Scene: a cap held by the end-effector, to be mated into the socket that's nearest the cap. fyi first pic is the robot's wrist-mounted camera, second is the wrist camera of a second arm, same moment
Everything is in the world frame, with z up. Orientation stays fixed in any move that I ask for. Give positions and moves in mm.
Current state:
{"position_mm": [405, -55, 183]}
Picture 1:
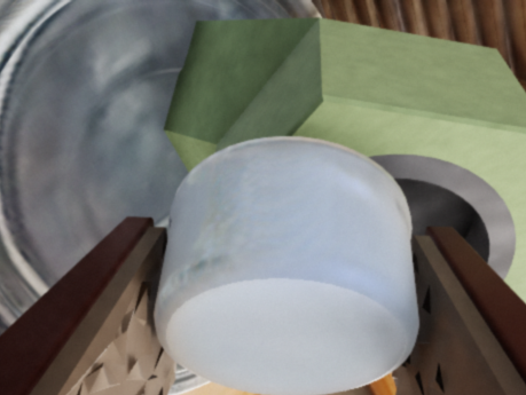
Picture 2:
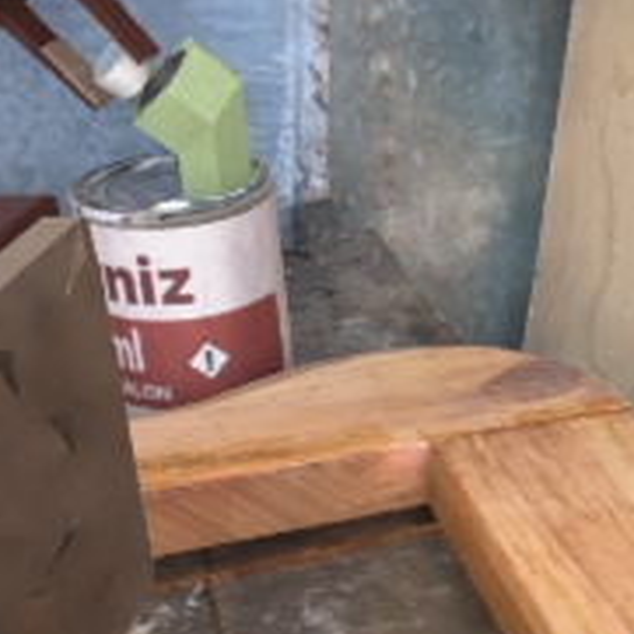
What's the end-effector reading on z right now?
183
